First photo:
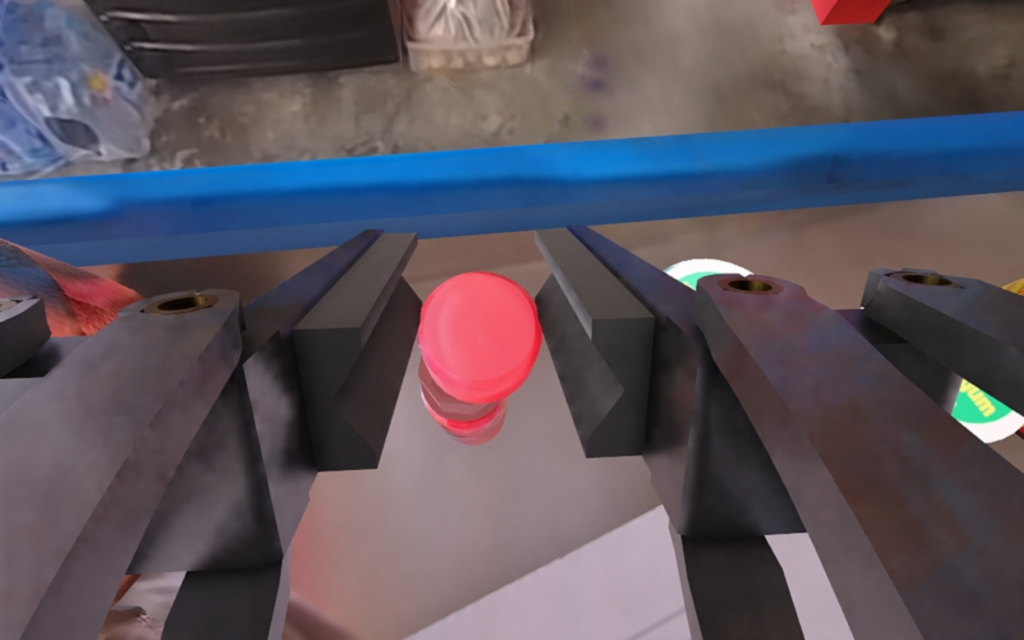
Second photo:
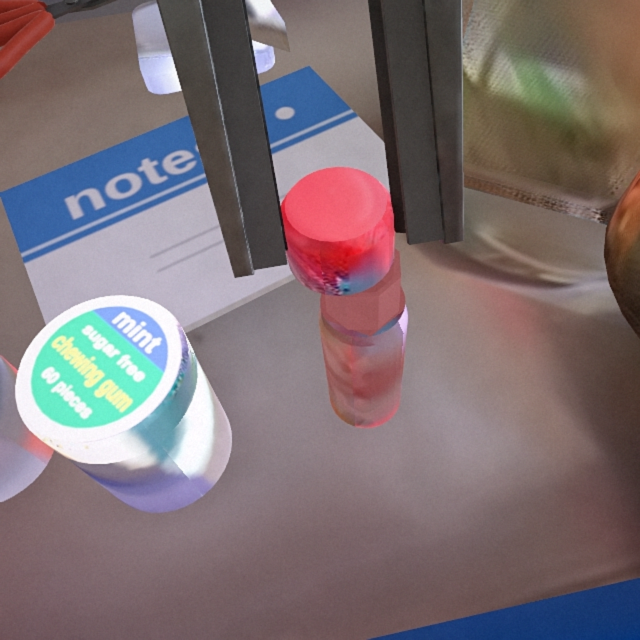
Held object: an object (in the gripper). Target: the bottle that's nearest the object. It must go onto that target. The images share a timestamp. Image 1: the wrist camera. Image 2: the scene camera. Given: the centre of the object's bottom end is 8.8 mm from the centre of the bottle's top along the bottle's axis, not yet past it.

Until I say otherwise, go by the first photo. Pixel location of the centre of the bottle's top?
(460, 363)
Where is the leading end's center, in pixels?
(480, 348)
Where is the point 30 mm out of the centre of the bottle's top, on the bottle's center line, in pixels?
(451, 330)
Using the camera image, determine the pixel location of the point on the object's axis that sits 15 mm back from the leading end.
(480, 331)
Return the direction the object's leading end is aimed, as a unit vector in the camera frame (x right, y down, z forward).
[-0.05, 0.32, 0.95]
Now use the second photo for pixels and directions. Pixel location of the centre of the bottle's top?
(361, 265)
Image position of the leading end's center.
(340, 253)
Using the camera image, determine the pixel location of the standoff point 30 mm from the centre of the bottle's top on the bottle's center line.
(359, 188)
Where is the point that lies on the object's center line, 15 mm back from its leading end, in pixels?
(336, 215)
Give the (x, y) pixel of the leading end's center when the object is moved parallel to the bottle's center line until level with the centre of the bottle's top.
(342, 272)
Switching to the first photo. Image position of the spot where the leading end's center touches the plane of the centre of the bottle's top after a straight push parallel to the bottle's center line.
(481, 356)
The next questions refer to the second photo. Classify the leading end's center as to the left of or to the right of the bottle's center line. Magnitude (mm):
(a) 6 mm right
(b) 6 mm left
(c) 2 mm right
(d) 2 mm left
b
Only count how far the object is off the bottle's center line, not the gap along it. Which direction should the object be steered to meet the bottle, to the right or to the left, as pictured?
It should be steered to the right.
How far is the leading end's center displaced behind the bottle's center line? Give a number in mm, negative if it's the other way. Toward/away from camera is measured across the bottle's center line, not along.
-2
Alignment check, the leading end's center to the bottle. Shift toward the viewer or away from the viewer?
away
